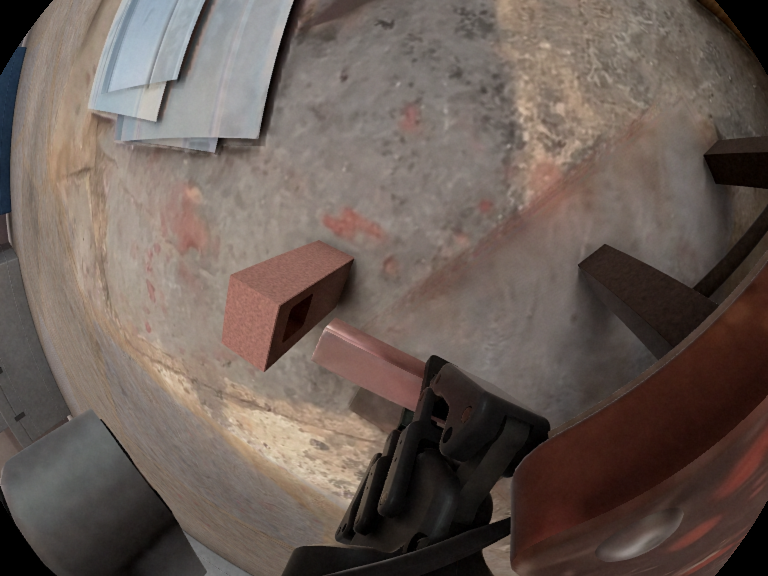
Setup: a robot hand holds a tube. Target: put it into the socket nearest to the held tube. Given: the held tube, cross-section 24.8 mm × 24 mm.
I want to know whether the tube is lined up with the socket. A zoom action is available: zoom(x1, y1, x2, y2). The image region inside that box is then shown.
zoom(230, 240, 440, 450)
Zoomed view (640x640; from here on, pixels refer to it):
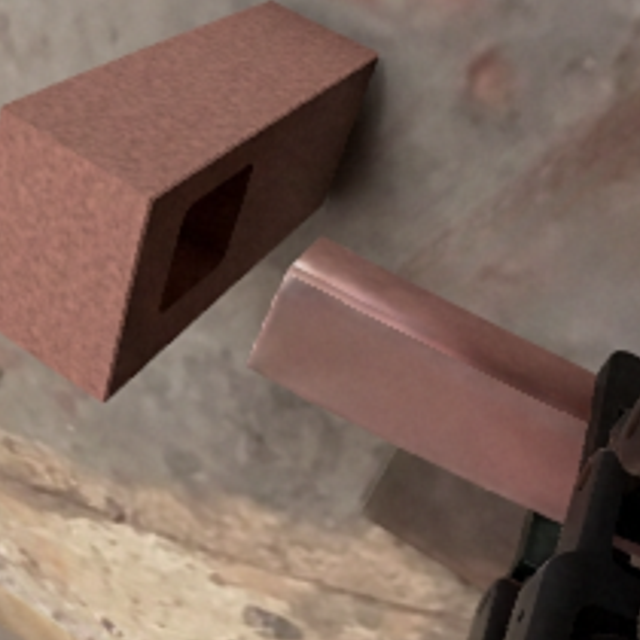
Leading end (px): [284, 299]
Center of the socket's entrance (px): [206, 237]
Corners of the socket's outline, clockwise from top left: [185, 208], [256, 159], [224, 261], [156, 318]
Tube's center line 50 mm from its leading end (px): [508, 413]
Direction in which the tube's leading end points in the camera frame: [-0.89, -0.45, 0.03]
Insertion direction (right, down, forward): [-0.89, -0.45, 0.11]
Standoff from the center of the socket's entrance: 19.2 mm
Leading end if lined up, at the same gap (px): [288, 283]
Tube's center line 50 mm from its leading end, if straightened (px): [508, 418]
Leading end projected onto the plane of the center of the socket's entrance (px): [204, 254]

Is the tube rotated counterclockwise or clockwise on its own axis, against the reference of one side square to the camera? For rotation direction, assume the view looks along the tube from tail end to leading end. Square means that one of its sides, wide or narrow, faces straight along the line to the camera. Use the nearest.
Counterclockwise

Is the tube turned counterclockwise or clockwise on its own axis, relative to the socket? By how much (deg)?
Clockwise, 10.2 degrees

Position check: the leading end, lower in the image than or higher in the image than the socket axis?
Lower

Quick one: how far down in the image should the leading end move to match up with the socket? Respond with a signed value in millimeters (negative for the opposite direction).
-3.2

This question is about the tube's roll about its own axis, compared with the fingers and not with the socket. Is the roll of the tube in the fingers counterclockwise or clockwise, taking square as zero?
Clockwise

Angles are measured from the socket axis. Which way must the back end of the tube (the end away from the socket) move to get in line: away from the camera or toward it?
Toward it

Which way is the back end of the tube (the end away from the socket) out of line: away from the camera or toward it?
Away from the camera

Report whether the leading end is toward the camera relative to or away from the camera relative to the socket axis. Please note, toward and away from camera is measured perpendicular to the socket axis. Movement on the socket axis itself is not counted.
Away

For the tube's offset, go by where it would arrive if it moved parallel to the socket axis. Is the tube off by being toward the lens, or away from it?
Away from the lens, 4.3 mm.
